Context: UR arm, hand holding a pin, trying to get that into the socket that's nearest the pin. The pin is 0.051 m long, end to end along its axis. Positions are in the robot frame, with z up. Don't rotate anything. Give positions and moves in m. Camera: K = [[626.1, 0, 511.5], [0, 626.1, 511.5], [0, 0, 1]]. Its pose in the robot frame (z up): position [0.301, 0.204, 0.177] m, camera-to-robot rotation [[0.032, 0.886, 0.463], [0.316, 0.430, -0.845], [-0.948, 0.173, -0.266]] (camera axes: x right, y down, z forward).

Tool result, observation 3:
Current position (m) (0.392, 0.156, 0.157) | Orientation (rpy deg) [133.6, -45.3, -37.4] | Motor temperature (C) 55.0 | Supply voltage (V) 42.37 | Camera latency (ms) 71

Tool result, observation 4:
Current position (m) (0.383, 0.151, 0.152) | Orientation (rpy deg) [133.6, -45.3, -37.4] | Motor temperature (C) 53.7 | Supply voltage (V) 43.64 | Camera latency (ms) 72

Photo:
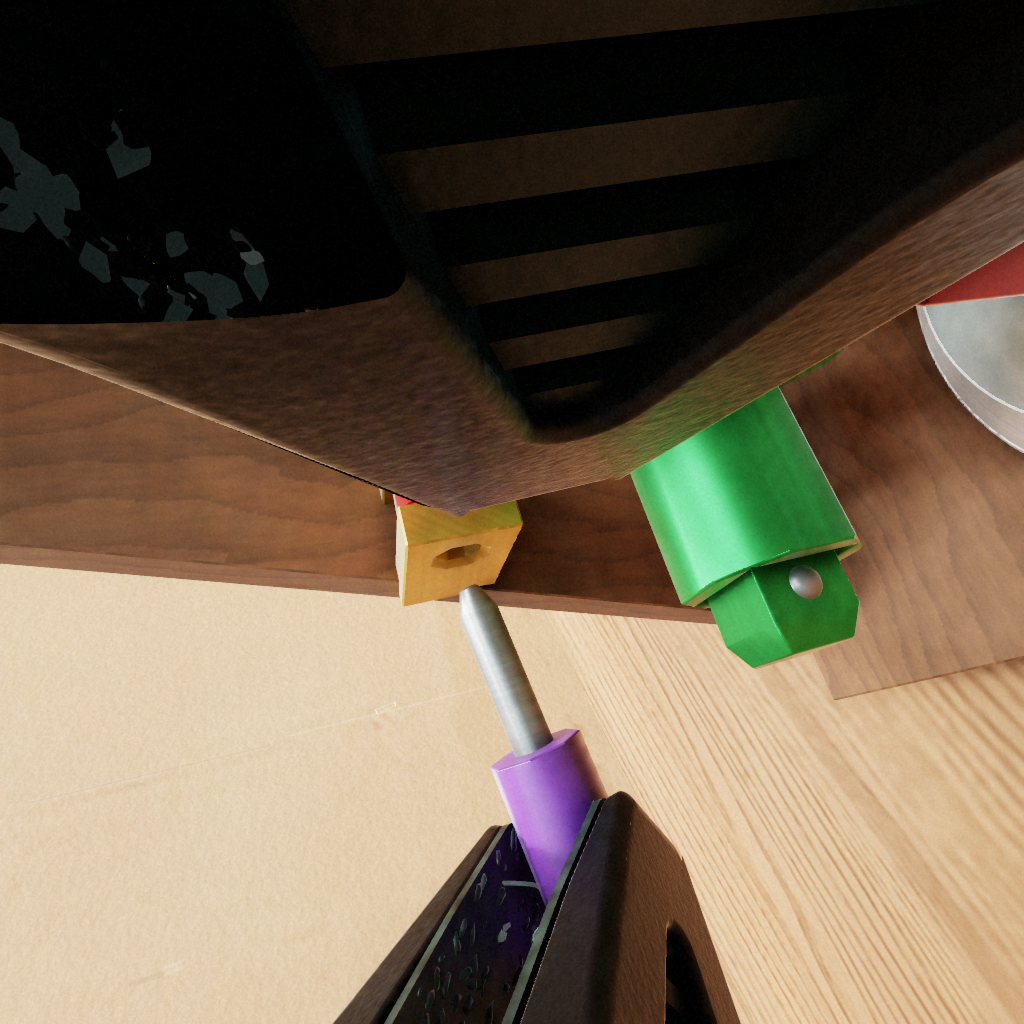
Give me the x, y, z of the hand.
(0.383, 0.151, 0.152)
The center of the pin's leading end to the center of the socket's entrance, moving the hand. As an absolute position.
(0.376, 0.153, 0.153)
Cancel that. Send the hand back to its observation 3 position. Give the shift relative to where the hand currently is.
(0.009, 0.005, 0.005)
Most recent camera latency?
72 ms
